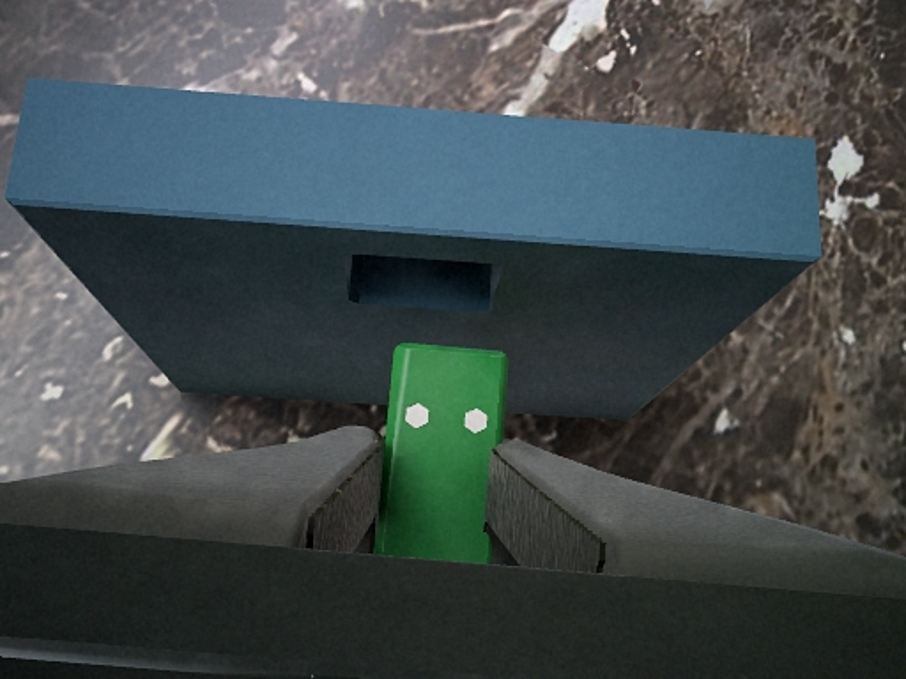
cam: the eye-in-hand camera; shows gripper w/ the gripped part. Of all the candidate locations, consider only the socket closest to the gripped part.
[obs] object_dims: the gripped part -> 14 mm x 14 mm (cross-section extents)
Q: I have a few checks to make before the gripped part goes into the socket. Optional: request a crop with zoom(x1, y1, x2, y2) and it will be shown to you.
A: zoom(180, 189, 670, 679)
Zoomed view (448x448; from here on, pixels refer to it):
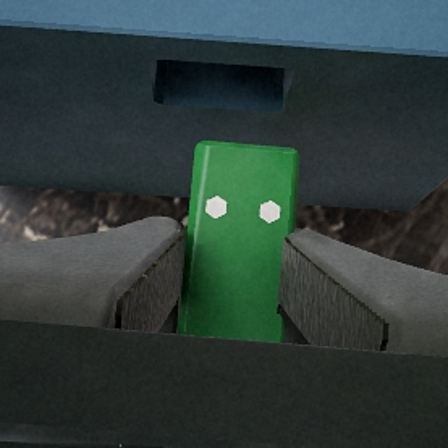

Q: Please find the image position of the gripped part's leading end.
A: (246, 154)

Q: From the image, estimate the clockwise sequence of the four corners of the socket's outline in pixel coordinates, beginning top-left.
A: (148, 58), (295, 68), (281, 112), (153, 104)

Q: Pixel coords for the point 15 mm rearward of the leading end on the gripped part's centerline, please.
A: (237, 261)

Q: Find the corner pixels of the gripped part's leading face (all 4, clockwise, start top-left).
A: (195, 137), (301, 147), (291, 169), (196, 161)

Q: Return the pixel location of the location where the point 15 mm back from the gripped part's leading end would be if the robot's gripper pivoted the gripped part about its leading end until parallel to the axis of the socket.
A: (240, 261)

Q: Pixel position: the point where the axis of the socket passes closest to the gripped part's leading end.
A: (216, 150)

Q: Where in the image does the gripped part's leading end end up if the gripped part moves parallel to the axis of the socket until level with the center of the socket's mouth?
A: (249, 92)

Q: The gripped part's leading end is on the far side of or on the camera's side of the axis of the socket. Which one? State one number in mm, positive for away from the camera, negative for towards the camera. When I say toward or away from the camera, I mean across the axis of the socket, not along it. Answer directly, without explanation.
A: 1

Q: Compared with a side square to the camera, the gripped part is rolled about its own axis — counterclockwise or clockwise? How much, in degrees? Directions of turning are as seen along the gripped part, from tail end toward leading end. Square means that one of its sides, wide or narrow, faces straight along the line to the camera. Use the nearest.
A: 1° clockwise

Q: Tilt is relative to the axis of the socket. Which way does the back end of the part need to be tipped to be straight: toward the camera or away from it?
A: The back end needs to be tipped toward the camera.

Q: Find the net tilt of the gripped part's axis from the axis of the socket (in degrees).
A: 2
